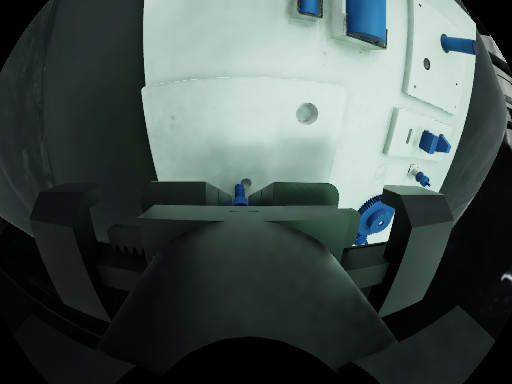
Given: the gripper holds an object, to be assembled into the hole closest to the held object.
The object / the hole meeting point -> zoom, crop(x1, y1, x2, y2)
crop(180, 130, 280, 230)
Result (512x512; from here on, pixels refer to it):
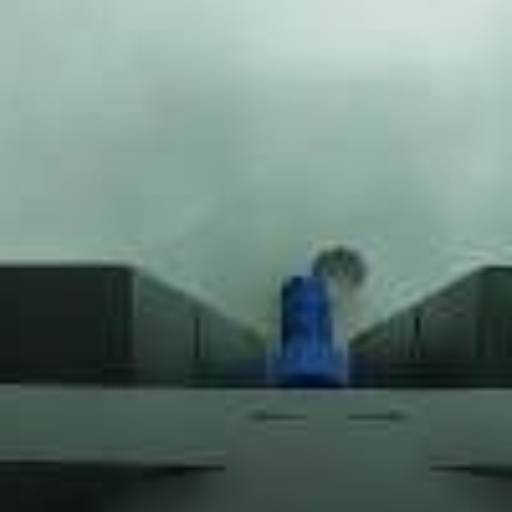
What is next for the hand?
Move the object 6 mm right and 3 mm closer to the camera. Then guide it straight in.
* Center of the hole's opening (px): (338, 272)
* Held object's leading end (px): (304, 295)
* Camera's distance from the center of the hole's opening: 16.1 cm
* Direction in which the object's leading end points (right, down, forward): [-0.09, -0.58, 0.81]
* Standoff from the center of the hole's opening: 2 mm
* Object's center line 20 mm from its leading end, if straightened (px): (307, 370)
